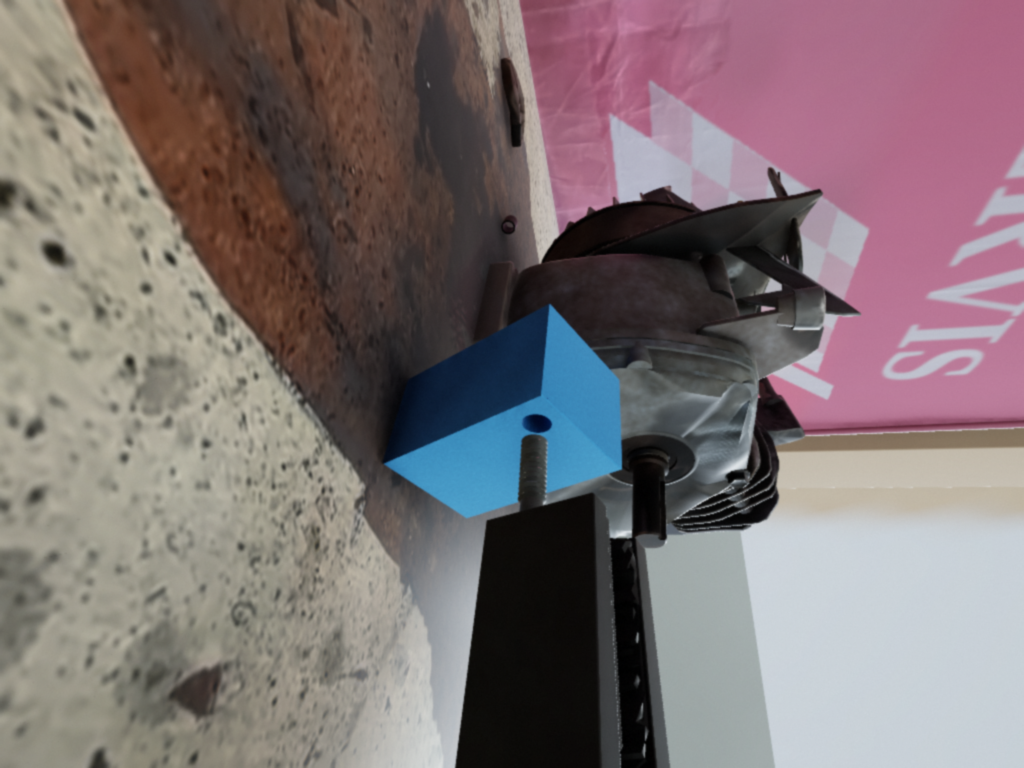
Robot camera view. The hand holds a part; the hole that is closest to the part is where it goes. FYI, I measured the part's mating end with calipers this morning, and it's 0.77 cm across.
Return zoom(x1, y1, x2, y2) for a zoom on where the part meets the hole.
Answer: zoom(440, 360, 630, 550)
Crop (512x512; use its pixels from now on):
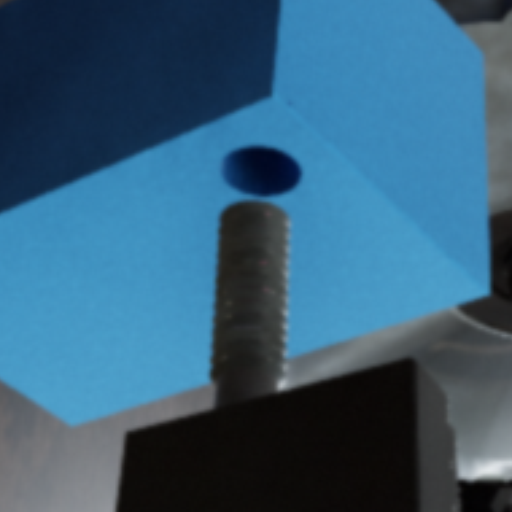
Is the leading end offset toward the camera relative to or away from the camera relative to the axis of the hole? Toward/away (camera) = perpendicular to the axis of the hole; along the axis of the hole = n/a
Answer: Toward
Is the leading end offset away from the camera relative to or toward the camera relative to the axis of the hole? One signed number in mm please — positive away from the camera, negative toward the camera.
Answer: -8.7
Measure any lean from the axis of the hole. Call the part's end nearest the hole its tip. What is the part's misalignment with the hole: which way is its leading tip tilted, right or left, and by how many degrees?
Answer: Left, 2 degrees
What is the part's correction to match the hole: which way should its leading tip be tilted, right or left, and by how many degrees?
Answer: Right, 2 degrees
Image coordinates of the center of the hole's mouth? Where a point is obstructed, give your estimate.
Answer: (260, 171)
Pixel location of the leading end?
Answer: (254, 221)
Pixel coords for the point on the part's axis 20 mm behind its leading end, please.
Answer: (247, 383)
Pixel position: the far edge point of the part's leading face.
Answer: (252, 242)
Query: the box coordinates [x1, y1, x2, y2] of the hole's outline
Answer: [219, 146, 301, 196]
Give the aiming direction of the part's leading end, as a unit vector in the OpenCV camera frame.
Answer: [0.06, -0.74, 0.67]
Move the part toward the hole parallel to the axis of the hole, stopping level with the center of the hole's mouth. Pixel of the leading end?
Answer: (263, 125)
